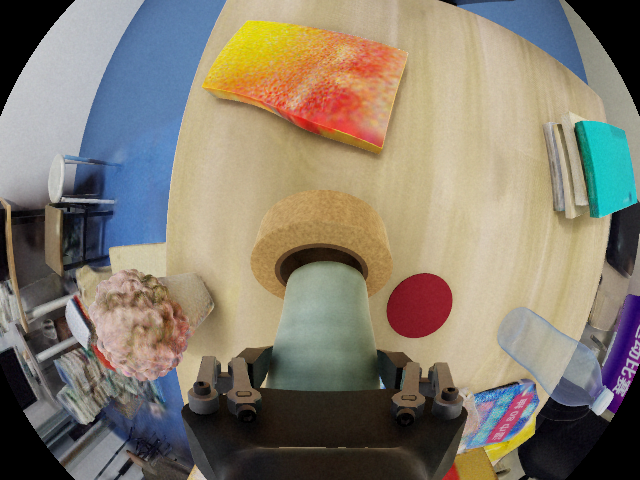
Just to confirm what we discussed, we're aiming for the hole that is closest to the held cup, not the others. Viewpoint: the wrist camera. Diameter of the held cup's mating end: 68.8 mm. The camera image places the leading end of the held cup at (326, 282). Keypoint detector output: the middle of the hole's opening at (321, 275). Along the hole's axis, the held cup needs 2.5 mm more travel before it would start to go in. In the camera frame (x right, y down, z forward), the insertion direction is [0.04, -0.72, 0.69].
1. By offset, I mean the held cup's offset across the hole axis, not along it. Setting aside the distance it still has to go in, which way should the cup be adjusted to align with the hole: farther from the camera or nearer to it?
Nearer
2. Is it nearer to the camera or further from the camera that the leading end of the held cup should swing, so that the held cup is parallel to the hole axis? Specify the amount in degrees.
further, 1°
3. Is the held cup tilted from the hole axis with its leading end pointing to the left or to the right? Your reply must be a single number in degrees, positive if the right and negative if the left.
0
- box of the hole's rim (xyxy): [279, 247, 362, 295]
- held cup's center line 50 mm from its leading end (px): (325, 337)
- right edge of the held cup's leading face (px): (362, 282)
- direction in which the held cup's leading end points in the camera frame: [0.04, -0.73, 0.69]
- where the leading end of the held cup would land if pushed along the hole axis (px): (326, 279)
